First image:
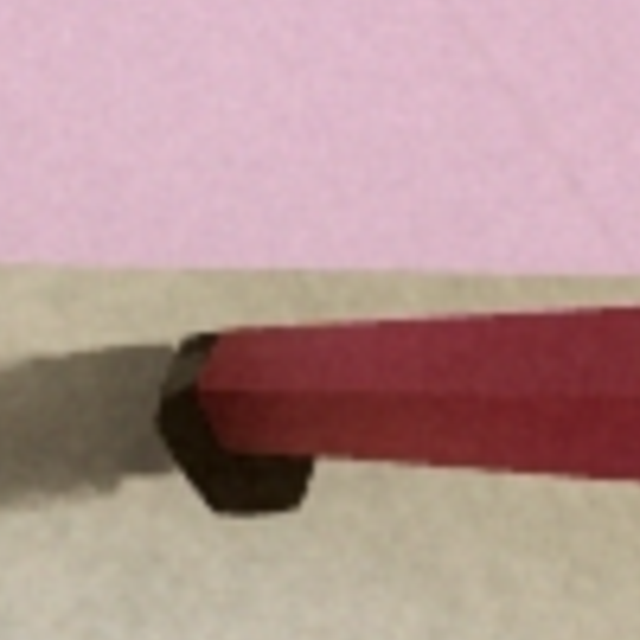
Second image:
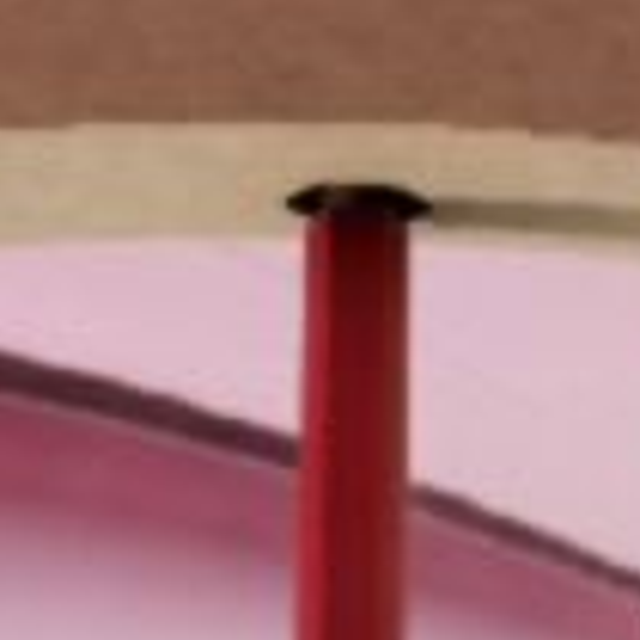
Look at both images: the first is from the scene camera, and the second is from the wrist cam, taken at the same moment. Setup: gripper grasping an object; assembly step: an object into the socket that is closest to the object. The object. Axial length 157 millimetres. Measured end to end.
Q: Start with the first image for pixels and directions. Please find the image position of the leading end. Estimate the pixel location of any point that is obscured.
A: (253, 388)

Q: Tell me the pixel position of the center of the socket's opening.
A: (241, 421)

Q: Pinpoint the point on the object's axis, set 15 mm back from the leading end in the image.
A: (397, 389)

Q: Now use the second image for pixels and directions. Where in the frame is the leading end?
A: (357, 228)

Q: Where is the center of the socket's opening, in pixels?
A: (359, 205)

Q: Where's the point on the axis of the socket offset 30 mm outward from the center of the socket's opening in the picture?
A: (350, 521)

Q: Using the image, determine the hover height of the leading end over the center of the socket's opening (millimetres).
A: 1.8

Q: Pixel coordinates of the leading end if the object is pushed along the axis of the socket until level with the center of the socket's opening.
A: (357, 210)

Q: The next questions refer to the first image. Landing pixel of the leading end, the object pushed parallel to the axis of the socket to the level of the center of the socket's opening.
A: (239, 396)

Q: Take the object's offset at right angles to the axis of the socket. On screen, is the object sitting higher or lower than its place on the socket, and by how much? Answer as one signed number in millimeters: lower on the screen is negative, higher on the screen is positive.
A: +1.4 mm

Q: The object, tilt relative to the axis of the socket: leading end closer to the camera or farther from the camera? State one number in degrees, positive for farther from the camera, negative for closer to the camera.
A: +8

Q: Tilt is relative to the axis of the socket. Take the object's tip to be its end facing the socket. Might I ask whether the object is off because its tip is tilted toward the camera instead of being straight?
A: No

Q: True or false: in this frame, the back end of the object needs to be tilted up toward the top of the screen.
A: True

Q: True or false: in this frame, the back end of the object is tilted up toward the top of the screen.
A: False
